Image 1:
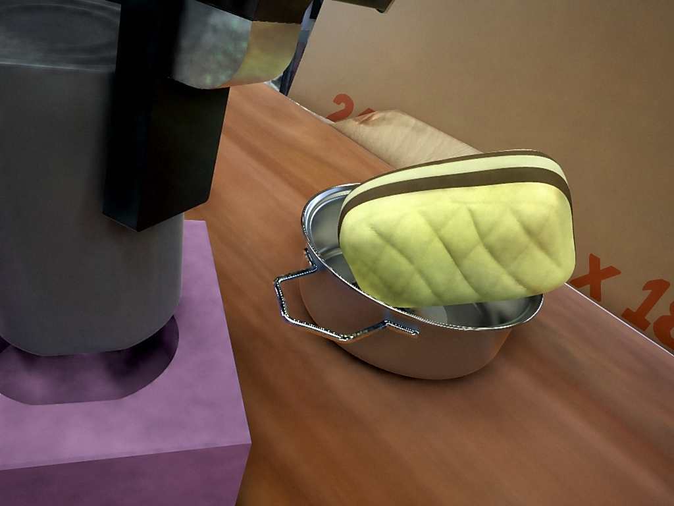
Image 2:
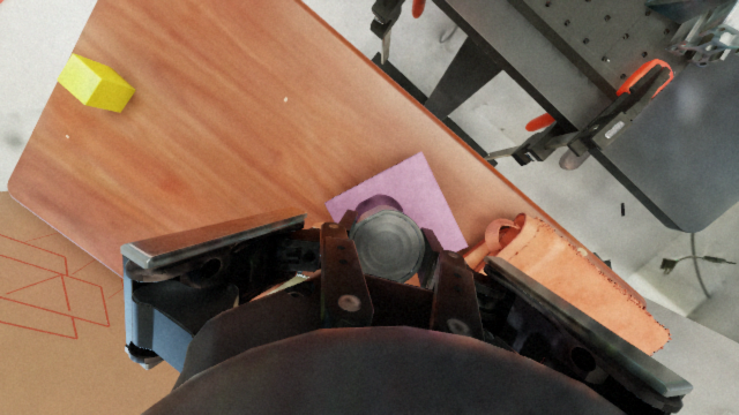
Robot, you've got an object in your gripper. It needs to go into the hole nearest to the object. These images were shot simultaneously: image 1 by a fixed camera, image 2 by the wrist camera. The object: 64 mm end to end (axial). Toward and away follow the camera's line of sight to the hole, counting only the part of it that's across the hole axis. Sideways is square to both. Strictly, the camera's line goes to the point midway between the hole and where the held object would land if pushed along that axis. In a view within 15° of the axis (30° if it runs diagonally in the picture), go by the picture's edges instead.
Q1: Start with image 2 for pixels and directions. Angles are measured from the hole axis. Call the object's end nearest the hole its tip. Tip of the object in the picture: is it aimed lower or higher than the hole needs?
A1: lower

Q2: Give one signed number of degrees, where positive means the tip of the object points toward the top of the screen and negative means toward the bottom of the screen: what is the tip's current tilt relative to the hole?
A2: -6.4

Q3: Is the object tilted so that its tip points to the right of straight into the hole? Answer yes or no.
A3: no

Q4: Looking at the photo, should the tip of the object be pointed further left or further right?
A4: It should be pointed further right.

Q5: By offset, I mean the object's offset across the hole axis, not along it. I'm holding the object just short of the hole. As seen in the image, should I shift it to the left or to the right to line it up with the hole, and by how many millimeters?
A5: To the left, 3 mm

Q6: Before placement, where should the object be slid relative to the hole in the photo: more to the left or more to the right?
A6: It should be slid more to the left.

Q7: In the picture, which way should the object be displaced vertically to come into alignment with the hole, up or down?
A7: Up

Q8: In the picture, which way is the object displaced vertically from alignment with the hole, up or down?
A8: Down
